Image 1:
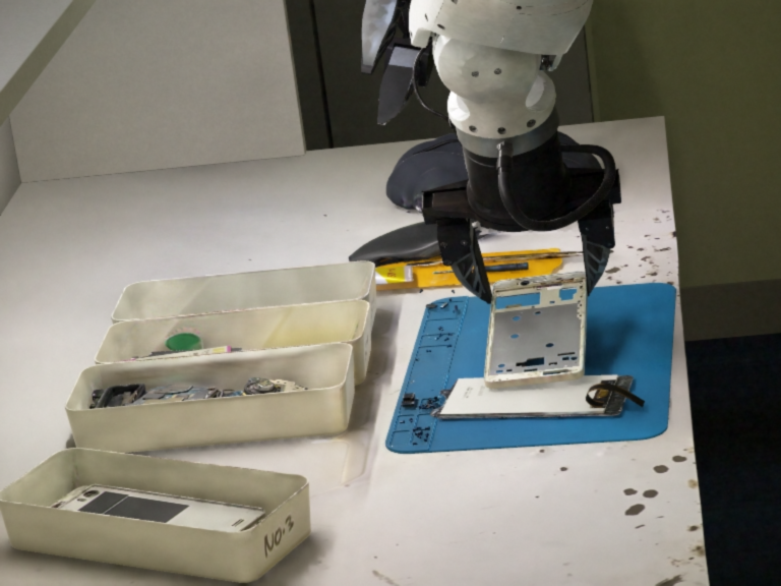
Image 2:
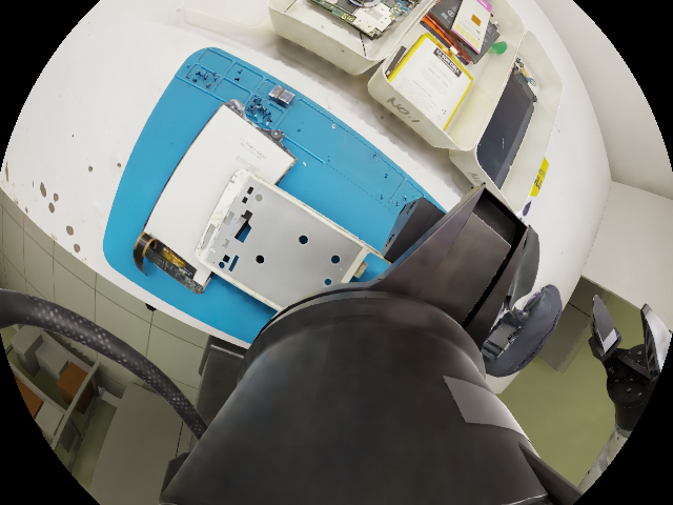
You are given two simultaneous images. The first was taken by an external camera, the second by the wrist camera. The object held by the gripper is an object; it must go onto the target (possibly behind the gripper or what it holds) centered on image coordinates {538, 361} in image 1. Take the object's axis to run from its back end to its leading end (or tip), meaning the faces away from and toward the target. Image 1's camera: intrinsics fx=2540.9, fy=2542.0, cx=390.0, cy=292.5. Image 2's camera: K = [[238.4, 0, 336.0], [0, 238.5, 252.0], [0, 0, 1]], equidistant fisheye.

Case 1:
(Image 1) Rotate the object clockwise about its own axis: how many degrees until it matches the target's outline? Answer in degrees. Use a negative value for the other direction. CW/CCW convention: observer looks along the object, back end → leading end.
1

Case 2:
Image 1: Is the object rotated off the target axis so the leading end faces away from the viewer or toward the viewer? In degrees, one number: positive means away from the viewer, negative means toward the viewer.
10

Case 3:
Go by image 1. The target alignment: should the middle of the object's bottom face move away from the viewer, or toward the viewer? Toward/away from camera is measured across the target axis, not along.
Toward

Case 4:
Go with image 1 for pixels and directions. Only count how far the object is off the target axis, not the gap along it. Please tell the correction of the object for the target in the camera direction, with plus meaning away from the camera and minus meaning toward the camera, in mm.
-10.3 mm

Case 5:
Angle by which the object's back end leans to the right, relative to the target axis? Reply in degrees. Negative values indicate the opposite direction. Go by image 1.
-3

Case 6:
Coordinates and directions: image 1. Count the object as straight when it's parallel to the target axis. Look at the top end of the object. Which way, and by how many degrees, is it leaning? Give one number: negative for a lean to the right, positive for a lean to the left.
+3°
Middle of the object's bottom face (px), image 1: (538, 331)
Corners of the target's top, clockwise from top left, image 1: (428, 298), (677, 280), (668, 436), (380, 454)
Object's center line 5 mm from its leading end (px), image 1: (537, 325)
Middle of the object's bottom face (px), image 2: (302, 266)
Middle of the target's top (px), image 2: (289, 248)
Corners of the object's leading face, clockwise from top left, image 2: (240, 164), (413, 274), (358, 348), (194, 256)
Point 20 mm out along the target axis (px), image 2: (290, 257)
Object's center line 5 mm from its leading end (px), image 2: (302, 268)
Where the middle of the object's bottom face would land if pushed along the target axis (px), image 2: (300, 255)
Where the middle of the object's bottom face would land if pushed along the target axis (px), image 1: (540, 356)

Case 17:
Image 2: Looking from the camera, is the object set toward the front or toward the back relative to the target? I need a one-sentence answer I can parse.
It is set toward the back.

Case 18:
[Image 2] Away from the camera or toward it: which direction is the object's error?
Away from the camera.
